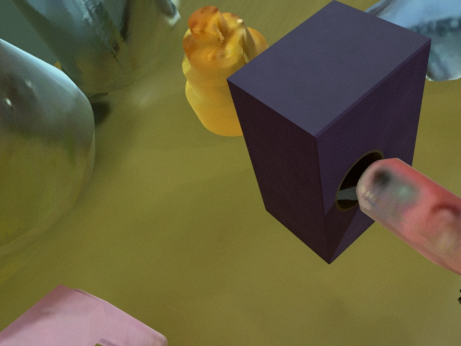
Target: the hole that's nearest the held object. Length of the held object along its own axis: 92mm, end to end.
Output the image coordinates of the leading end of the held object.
(369, 177)
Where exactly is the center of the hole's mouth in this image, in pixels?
(360, 180)
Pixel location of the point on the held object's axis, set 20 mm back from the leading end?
(418, 211)
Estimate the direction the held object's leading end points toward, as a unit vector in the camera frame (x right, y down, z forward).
[-0.60, -0.54, 0.58]
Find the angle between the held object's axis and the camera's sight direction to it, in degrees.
68.2
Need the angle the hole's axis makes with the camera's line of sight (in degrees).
68.0
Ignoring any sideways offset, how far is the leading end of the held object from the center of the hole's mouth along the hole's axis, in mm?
3.2 mm
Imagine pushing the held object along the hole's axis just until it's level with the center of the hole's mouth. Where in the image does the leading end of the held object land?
(362, 173)
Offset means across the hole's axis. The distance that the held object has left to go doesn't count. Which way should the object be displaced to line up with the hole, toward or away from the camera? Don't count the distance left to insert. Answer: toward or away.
away
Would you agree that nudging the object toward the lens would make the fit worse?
Yes
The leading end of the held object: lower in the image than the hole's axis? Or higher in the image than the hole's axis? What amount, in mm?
2.7 mm higher
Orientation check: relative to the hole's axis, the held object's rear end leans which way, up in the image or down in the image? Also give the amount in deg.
1.2 degrees down
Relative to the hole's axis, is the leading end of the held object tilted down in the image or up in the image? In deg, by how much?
1.2 degrees up
